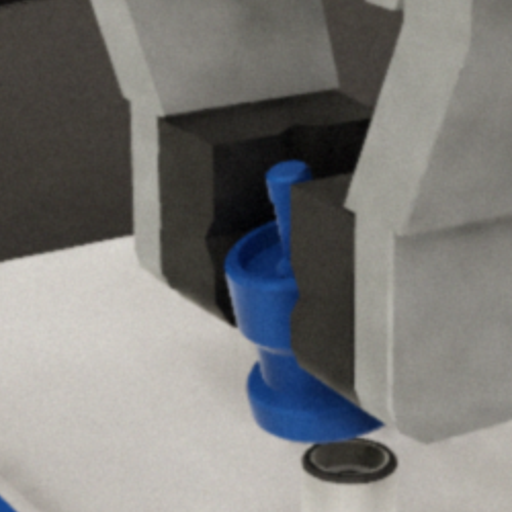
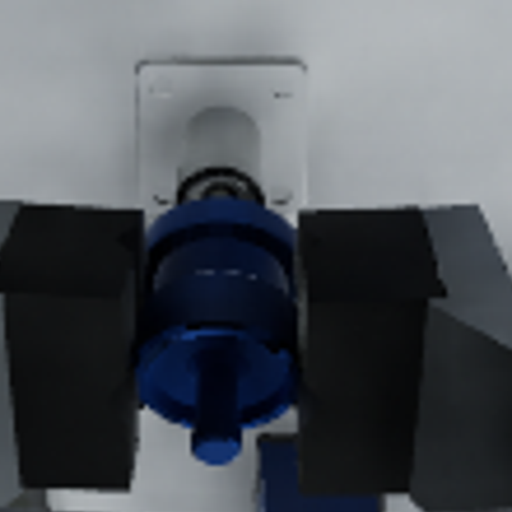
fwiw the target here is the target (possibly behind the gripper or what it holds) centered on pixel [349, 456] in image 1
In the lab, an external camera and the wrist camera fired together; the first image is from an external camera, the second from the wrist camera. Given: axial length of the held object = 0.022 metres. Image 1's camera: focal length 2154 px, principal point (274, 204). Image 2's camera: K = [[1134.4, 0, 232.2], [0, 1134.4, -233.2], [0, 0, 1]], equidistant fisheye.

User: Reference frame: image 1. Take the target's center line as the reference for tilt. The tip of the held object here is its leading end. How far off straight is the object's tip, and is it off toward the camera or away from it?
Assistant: 6.5°, away from the camera

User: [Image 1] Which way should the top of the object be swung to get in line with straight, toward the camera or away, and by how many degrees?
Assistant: Away from the camera, 6.5°

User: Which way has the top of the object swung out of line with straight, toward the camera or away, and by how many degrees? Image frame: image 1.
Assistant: Toward the camera, 6.5°

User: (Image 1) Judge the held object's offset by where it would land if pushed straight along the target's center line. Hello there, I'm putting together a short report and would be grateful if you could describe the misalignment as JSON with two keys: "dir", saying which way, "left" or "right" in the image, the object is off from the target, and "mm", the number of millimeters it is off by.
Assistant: {"dir": "left", "mm": 1.3}

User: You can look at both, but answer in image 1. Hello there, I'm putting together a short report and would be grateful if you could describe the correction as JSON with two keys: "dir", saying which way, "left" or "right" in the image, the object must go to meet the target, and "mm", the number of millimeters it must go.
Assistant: {"dir": "right", "mm": 1.3}

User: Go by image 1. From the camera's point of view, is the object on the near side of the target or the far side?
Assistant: The near side.

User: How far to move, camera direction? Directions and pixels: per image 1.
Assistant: 1.1 mm away from the camera.

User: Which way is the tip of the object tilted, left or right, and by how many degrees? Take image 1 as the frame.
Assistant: Right, 10.6 degrees

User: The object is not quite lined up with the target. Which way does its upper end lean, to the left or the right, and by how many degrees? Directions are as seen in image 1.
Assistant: To the left, 10.6°

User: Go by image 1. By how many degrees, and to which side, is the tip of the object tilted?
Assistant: 10.6° to the right
